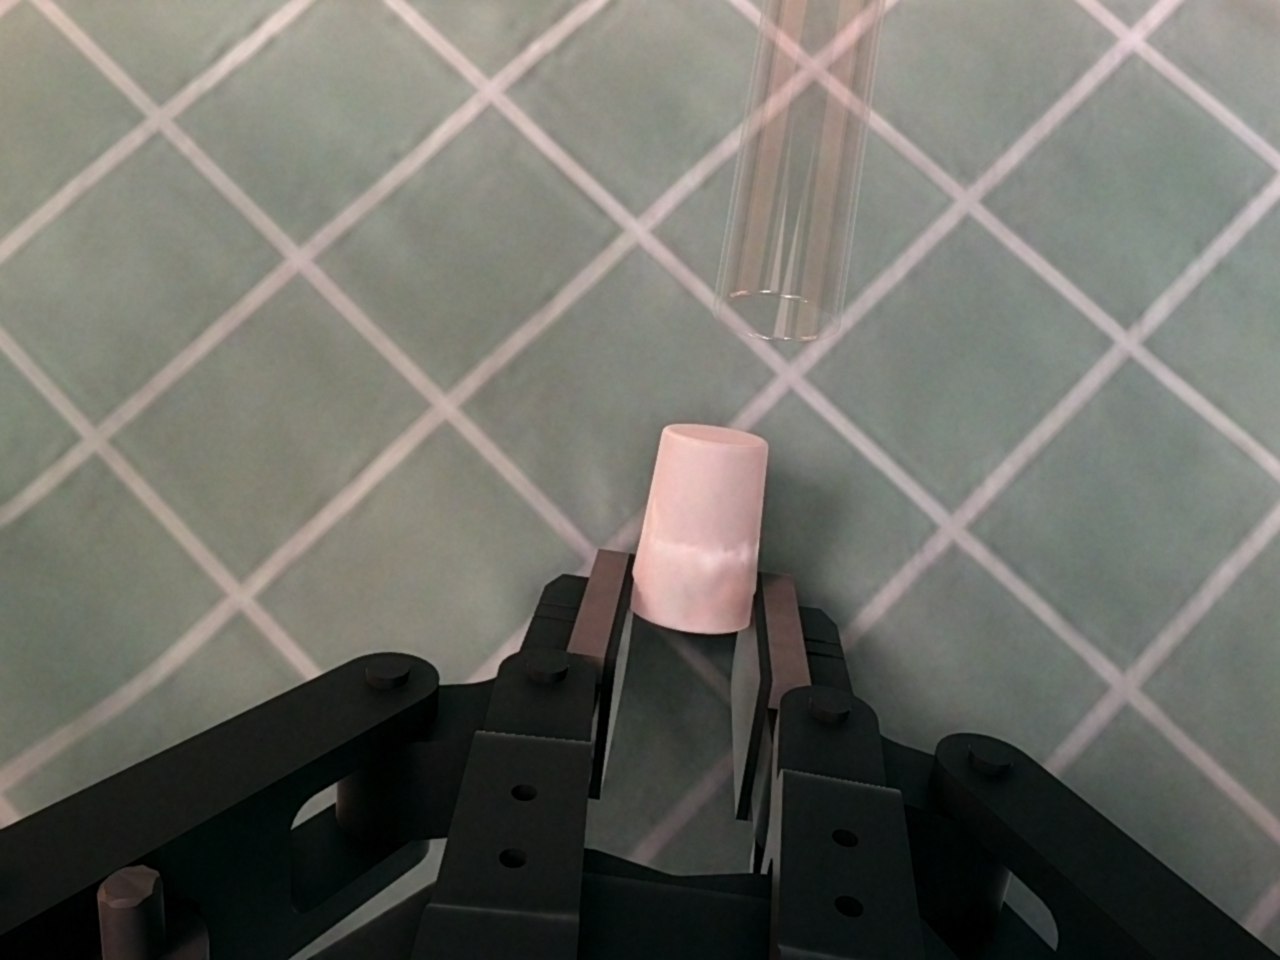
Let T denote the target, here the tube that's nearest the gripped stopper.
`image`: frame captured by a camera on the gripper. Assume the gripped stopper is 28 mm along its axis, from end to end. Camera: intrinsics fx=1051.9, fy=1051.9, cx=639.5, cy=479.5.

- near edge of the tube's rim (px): [780, 298]
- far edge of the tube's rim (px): [771, 340]
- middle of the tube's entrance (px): [775, 320]
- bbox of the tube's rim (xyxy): [717, 297, 834, 341]
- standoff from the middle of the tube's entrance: 20 mm
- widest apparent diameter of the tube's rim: 118 px
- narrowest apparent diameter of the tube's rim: 42 px
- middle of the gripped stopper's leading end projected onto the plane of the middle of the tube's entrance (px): [735, 308]
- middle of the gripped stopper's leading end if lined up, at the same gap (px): [756, 444]
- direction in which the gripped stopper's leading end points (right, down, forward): [0.13, -0.97, -0.21]
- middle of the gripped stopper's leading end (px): [716, 433]
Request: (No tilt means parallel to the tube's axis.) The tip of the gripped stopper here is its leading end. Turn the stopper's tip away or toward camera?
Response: away
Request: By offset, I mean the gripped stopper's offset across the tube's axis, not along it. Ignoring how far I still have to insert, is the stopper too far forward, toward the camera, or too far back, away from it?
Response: It's too far forward.
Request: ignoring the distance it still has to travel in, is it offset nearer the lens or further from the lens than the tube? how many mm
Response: nearer the lens, 2 mm
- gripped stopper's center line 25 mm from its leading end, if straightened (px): [689, 599]
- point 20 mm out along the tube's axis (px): [756, 444]
